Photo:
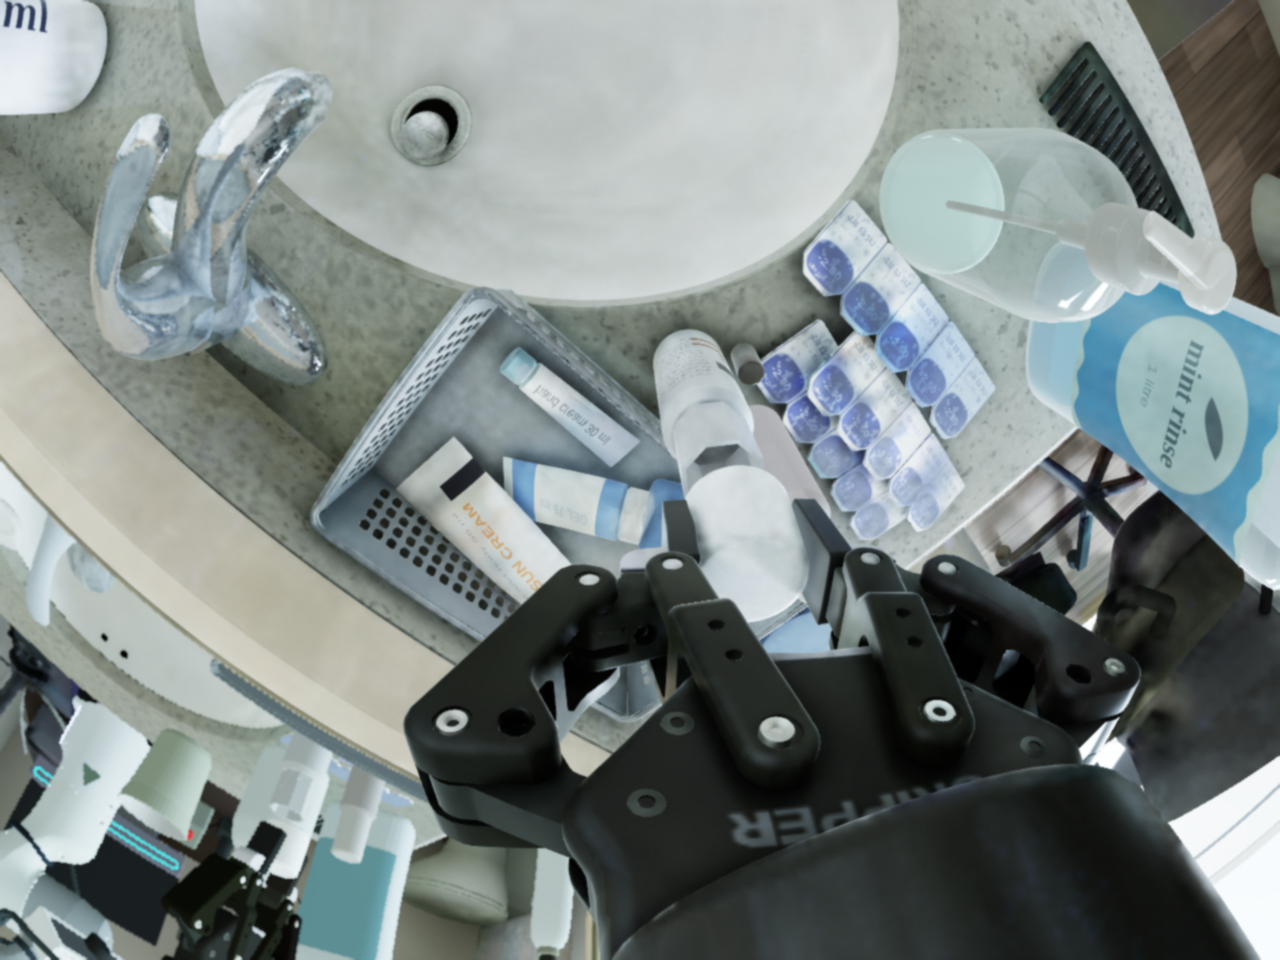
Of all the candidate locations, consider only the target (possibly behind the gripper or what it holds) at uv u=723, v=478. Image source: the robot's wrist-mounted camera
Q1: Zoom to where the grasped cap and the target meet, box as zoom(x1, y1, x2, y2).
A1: zoom(600, 400, 860, 660)
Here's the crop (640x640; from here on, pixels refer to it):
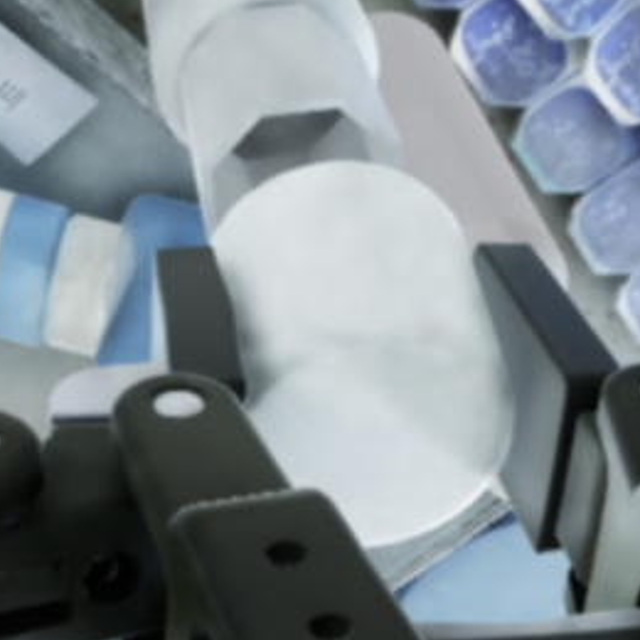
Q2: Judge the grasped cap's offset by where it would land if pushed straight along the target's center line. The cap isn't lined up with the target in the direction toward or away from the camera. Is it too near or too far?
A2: Too far
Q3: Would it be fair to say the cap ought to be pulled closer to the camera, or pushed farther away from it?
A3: pulled
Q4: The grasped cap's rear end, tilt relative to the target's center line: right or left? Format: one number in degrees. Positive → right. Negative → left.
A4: -2.2
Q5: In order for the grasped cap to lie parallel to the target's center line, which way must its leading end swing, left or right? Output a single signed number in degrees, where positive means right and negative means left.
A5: -2.2
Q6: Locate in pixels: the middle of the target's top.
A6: [304, 192]
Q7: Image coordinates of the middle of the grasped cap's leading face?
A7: [332, 272]
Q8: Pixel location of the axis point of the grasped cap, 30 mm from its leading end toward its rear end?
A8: [367, 422]
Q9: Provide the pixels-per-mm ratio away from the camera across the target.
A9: 6.4
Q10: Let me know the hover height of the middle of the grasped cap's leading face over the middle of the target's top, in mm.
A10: 12.2 mm
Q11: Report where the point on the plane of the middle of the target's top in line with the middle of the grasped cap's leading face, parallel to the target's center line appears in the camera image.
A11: [316, 222]
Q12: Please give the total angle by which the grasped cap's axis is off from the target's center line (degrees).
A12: 2.2°
